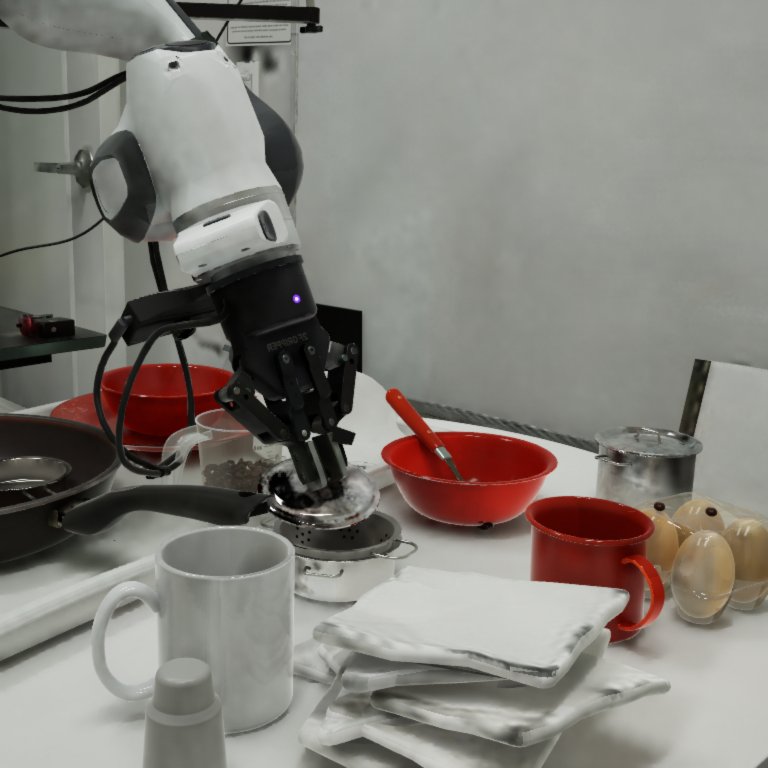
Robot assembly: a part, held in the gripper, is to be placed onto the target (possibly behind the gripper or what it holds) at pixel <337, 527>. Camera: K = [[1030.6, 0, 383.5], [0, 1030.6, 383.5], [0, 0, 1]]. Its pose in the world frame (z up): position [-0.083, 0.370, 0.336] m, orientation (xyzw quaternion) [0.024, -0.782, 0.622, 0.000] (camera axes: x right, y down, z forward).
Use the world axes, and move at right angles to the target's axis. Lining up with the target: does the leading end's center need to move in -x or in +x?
-x
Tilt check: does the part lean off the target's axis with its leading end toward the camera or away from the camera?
away
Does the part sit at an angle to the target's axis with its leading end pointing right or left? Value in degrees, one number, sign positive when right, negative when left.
-3.8
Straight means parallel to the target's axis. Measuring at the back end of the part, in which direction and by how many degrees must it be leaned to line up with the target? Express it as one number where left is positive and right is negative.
+3.8°
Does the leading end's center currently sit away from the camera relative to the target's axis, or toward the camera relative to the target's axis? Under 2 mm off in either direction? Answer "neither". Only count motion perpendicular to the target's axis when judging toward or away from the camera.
away
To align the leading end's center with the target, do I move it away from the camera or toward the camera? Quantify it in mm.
18.7 mm toward
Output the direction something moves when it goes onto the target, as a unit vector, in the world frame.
[0.00, 0.00, -1.00]
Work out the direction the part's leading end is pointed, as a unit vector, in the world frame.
[0.09, -0.28, -0.96]
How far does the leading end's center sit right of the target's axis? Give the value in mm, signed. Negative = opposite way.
-14.9
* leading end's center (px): [318, 491]
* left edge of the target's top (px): [272, 526]
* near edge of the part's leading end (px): [316, 529]
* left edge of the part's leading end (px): [257, 487]
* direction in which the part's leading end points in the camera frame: [-0.11, 0.86, 0.49]
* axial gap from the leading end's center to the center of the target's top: 22.1 mm
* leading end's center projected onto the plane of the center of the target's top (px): [318, 518]
